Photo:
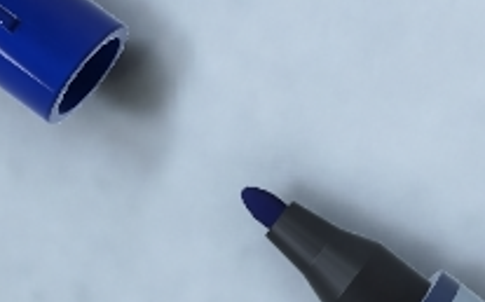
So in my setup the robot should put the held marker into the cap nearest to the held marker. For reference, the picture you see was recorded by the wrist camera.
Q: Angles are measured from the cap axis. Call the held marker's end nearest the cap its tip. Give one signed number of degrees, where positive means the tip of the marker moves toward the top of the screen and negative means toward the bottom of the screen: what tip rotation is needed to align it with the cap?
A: -2
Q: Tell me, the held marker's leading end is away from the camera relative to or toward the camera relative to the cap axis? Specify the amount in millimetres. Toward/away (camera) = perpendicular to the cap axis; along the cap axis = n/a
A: Away, 3.5 mm
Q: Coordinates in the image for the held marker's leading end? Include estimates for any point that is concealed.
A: (242, 189)
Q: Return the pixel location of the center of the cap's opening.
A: (89, 75)
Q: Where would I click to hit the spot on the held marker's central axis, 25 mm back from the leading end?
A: (374, 292)
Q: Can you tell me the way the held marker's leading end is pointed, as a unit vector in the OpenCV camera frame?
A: [-0.78, -0.62, -0.03]
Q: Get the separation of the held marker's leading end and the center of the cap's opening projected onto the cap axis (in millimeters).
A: 26.8 mm
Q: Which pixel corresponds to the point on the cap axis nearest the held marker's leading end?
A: (242, 187)
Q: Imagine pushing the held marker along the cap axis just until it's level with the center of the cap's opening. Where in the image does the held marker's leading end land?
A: (93, 80)
